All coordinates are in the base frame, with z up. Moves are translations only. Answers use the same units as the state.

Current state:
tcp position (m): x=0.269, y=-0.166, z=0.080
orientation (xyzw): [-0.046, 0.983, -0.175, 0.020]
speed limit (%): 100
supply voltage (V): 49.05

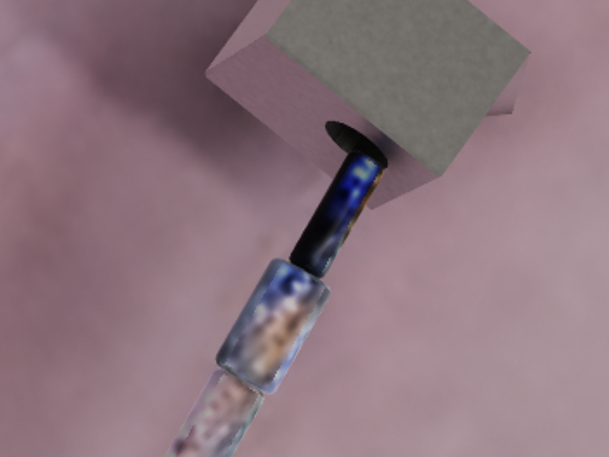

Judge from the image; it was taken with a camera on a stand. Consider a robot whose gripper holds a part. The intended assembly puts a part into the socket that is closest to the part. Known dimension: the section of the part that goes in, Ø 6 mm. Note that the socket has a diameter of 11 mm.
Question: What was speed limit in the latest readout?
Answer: 100%
